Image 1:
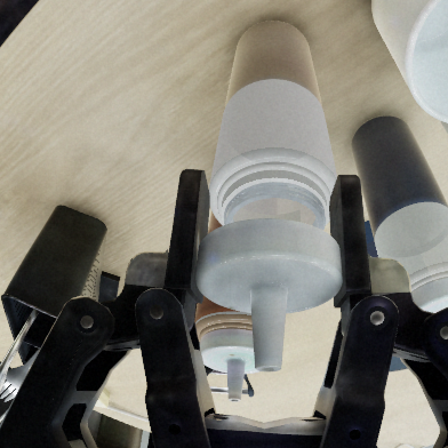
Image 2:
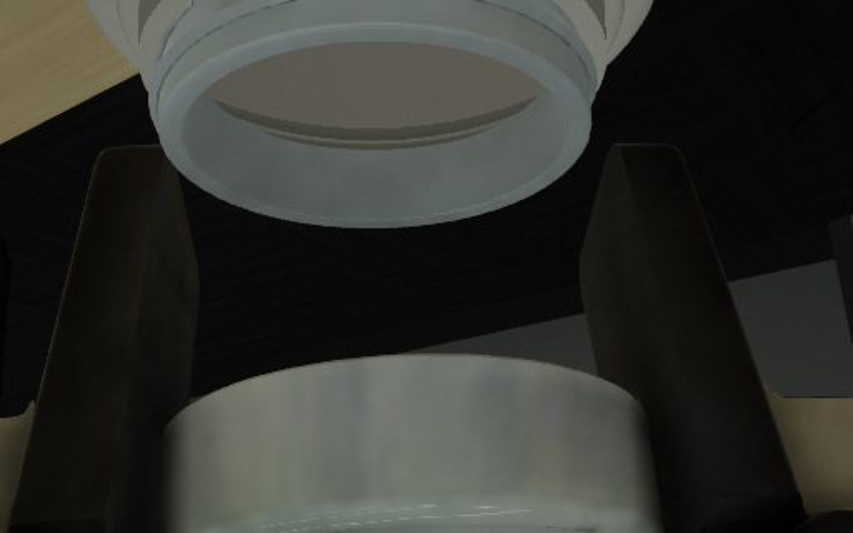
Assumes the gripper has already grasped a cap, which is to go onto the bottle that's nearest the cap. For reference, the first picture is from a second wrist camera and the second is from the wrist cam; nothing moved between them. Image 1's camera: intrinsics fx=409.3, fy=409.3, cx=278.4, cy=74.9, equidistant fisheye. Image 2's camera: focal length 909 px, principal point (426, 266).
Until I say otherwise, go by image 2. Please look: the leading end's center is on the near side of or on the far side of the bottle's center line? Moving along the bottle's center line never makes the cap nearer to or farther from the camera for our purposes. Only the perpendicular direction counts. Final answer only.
far side
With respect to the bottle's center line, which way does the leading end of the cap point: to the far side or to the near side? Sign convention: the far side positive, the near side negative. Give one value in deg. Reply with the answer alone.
9
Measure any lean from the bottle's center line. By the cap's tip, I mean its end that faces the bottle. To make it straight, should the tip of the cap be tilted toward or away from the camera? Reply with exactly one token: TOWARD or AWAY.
TOWARD
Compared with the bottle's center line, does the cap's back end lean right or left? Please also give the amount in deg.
1 degree right
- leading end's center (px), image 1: (269, 256)
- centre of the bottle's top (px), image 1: (274, 229)
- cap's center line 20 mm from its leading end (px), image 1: (268, 321)
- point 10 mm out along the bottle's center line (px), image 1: (274, 252)
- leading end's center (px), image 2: (406, 444)
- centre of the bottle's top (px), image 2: (377, 149)
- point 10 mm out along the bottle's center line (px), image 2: (380, 267)
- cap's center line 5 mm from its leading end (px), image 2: (408, 503)
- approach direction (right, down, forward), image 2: [-0.04, -0.94, 0.34]
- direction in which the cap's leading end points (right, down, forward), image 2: [-0.05, -0.88, 0.48]
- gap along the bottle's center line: 2.16 cm
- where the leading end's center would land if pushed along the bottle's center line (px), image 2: (399, 209)
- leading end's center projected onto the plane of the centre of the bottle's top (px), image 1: (269, 204)
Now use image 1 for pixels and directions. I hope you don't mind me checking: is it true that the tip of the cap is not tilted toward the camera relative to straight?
No
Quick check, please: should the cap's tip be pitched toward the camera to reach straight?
No
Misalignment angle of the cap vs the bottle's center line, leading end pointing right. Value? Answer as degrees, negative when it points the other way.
1
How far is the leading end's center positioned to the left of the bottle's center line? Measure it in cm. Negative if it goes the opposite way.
0.18
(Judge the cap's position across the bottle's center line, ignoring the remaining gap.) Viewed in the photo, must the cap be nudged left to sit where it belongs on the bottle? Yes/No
No
